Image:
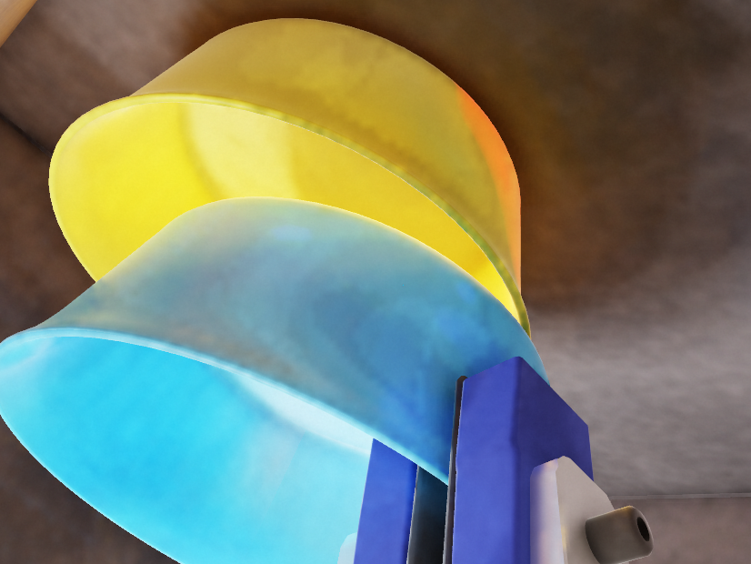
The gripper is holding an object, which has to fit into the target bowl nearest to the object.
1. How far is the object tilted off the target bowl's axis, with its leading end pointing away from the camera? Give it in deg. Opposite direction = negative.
2

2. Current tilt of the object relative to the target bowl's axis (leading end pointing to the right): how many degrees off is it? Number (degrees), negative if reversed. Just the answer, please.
3
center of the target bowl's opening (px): (280, 295)
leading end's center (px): (345, 343)
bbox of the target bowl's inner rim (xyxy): [57, 102, 520, 421]
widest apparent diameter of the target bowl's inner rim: 498 px
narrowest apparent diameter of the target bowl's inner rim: 261 px
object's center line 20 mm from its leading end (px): (311, 416)
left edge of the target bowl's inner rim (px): (57, 196)
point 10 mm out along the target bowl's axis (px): (263, 329)
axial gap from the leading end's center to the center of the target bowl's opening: 4.5 mm
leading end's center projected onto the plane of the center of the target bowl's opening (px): (352, 327)
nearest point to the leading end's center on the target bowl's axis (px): (272, 310)
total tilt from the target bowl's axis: 3°
